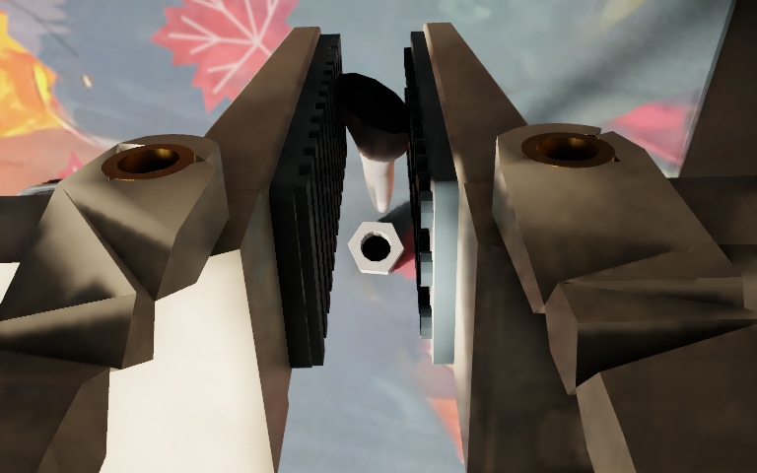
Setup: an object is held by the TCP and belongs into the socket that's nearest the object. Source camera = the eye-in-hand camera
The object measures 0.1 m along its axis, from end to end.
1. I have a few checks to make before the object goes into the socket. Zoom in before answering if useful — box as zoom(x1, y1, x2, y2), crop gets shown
zoom(290, 120, 440, 270)
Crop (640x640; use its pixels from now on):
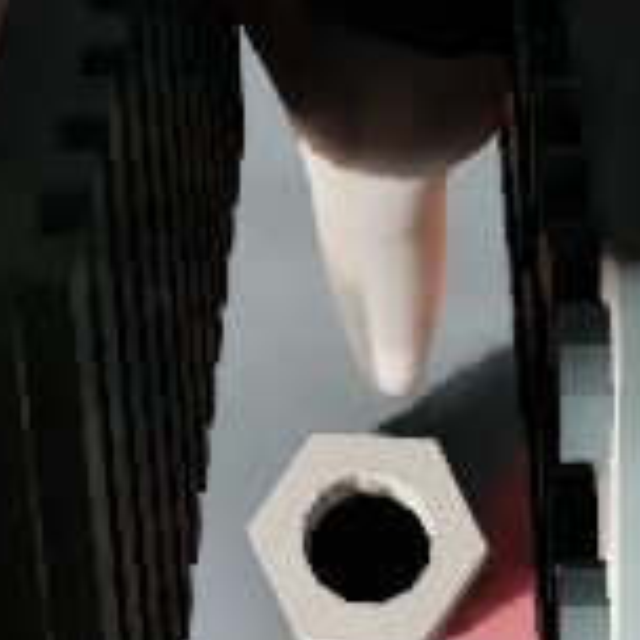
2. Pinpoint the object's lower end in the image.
(393, 366)
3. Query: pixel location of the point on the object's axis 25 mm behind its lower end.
(389, 307)
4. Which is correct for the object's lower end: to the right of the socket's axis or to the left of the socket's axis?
right
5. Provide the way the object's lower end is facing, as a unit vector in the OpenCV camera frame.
[0.02, 0.09, 1.00]
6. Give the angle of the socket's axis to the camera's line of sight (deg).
4 deg
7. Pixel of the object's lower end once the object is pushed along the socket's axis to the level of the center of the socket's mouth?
(394, 401)
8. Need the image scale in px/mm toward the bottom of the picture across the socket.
14.2
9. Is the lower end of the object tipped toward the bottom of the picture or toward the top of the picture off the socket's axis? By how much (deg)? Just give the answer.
0 deg
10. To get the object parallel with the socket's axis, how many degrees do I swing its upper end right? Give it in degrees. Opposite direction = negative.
0
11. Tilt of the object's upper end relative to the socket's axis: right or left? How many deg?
0 deg
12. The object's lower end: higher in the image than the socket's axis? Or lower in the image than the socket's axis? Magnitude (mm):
higher, 9.7 mm
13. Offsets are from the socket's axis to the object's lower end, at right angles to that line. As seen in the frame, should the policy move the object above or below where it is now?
Below
